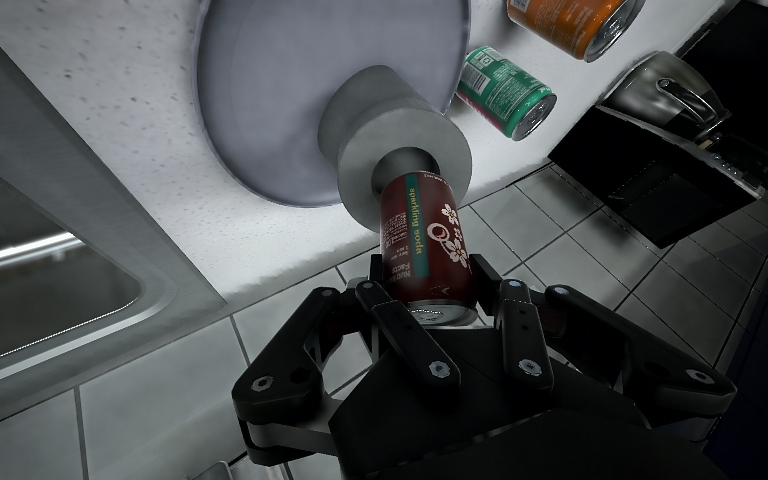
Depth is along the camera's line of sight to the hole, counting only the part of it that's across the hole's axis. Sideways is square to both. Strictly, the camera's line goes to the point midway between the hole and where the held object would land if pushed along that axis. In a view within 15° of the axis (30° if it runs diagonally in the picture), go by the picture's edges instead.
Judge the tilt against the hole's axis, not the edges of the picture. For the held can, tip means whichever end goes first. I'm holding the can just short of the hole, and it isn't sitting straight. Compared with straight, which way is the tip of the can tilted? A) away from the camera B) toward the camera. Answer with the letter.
B
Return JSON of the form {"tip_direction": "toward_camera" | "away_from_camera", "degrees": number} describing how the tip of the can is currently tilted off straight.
{"tip_direction": "toward_camera", "degrees": 13}
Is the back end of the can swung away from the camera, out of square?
Yes
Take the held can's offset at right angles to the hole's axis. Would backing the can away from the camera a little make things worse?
Yes
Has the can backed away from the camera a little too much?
Yes
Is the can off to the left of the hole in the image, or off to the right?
It's off to the right.
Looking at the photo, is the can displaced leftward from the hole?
No
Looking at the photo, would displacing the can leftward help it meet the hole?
Yes
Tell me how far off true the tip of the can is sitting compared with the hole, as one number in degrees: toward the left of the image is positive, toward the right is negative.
-12°
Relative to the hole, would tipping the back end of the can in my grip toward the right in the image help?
Yes
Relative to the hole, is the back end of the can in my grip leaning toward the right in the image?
No
